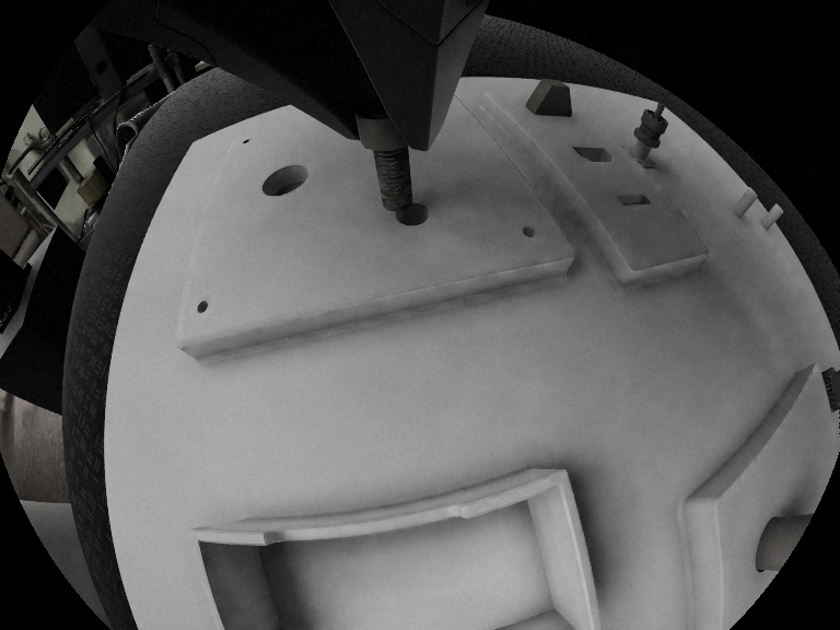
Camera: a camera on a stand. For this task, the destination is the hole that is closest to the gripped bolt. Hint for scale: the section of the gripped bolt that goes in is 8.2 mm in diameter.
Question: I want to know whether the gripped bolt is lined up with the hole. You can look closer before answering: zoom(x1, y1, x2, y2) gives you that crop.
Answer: zoom(300, 80, 460, 240)
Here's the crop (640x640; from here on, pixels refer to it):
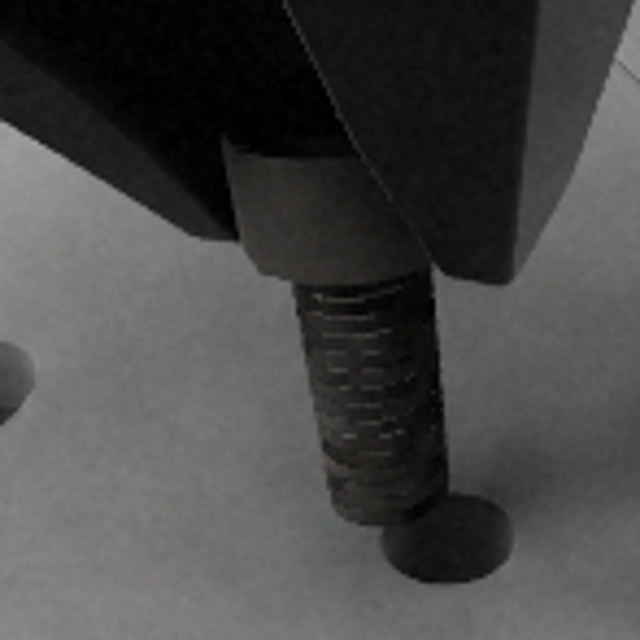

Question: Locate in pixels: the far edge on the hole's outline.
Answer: [444, 492]

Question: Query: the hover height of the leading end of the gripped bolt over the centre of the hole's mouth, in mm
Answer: 2.6

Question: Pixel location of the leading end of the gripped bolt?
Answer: [389, 487]

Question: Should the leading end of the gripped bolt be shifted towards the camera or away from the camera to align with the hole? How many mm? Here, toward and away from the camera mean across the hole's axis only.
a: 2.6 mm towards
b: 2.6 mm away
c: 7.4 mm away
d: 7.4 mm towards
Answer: a

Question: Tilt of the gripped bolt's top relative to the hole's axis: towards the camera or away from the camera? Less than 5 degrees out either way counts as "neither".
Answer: neither

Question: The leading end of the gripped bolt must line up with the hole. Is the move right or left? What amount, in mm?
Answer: 3.7 mm right

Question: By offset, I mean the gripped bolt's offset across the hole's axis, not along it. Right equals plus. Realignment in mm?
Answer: 3.7 mm

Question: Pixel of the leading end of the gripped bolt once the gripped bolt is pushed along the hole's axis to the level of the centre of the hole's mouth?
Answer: [392, 515]

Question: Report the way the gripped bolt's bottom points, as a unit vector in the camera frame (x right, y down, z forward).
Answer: [0.04, 0.44, 0.89]

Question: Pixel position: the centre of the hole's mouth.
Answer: [448, 536]

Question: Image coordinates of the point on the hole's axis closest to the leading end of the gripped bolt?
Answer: [447, 507]

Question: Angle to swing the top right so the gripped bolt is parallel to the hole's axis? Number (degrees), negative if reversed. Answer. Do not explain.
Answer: 0.9
